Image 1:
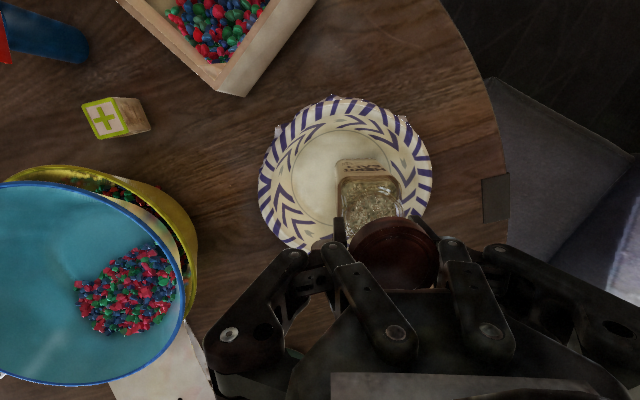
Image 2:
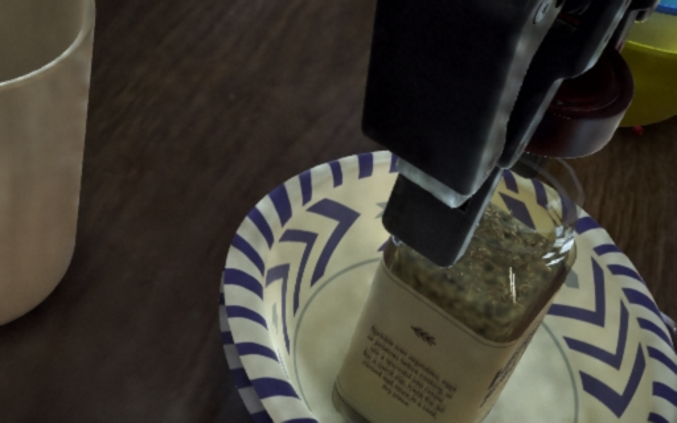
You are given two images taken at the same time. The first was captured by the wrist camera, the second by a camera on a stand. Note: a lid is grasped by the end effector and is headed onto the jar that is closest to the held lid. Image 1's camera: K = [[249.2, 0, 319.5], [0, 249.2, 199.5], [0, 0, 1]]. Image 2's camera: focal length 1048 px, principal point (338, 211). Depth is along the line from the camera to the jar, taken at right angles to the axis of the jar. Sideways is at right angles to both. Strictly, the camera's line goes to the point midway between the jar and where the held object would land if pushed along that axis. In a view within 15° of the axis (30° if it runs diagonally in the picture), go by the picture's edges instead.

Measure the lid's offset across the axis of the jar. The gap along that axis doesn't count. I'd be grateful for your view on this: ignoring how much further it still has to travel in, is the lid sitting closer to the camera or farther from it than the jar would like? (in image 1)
farther
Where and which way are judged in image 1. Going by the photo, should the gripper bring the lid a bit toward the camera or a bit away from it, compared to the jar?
A bit toward the camera, 5.9 mm.
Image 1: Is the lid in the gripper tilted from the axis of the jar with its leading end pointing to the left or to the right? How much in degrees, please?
0°
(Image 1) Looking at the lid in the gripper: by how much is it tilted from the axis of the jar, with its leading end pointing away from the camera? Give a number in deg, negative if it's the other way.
1
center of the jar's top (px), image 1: (375, 224)
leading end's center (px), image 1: (388, 254)
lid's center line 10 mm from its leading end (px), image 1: (393, 265)
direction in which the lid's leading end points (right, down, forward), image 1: [0.03, -0.32, 0.95]
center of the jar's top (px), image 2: (516, 179)
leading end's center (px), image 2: (529, 97)
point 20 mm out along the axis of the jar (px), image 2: (544, 122)
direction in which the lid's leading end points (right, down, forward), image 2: [-0.24, 0.68, 0.69]
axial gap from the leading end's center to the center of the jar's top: 25.4 mm
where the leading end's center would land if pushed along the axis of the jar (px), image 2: (494, 171)
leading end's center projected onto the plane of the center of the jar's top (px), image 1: (378, 232)
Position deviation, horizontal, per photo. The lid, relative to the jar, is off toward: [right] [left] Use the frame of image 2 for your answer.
Left
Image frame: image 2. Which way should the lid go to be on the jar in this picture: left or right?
right
